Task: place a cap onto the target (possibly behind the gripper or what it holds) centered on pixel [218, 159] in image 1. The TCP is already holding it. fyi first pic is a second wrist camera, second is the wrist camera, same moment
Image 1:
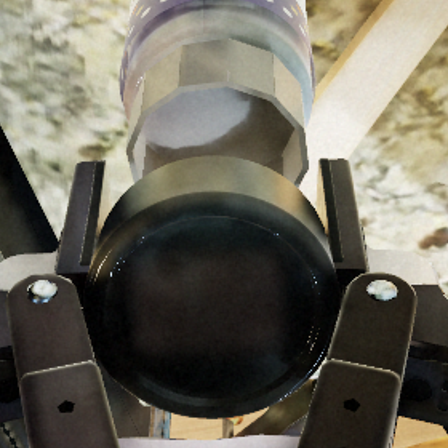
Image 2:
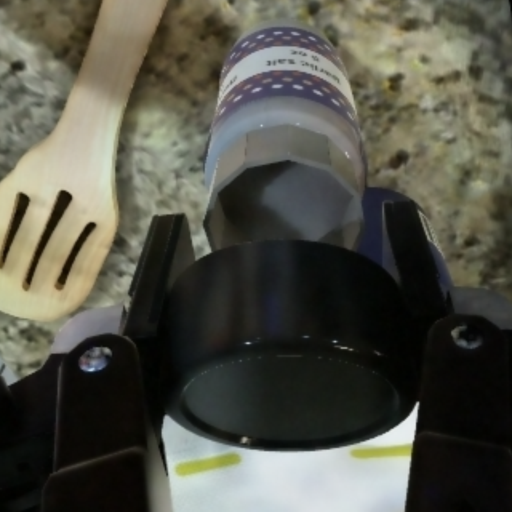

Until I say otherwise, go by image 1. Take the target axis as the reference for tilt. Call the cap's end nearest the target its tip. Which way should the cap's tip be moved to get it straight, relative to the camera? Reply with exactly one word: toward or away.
toward

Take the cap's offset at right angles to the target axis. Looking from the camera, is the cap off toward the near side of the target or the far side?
Far side

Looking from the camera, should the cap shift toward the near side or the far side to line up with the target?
Near side

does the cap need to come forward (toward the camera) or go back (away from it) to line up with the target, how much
forward, 2.3 mm
